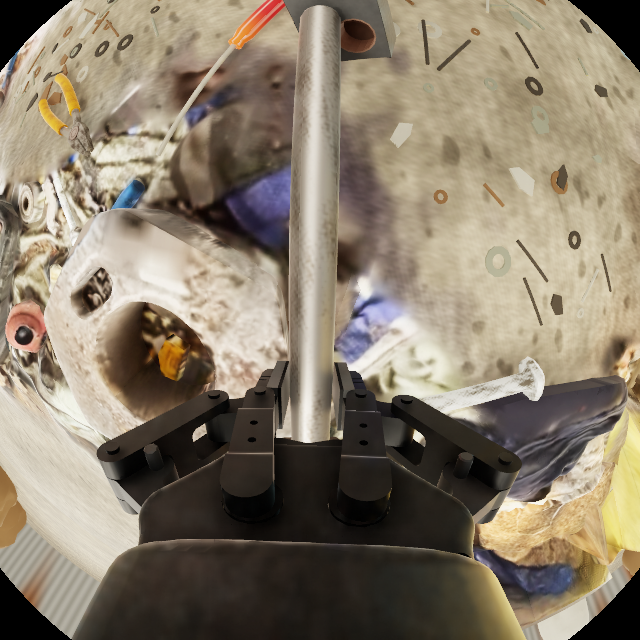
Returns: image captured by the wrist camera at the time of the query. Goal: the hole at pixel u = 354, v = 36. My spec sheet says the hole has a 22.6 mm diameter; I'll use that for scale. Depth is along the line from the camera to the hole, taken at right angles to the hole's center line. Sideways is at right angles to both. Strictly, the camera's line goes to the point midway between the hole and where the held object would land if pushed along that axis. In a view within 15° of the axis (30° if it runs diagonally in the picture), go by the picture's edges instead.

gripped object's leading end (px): (320, 16)
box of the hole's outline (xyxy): [335, 19, 374, 51]
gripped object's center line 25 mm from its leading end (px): (319, 44)
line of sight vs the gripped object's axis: 43°
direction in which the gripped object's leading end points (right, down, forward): [0.02, -0.96, -0.26]
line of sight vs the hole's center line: 21°
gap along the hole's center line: 5.7 mm
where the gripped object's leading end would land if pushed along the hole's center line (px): (323, 14)
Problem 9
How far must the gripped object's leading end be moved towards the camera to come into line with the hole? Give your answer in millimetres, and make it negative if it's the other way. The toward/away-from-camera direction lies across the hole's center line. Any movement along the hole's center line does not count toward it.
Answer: -1.5
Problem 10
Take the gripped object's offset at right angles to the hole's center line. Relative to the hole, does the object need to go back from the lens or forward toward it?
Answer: Back from the lens, 1.5 mm.
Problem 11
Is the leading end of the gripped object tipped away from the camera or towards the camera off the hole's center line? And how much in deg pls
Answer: 18° towards
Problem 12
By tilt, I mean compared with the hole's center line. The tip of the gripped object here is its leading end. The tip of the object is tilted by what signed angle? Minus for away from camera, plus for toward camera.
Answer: +18°
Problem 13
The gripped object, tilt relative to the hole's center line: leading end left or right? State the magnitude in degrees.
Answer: 24° left
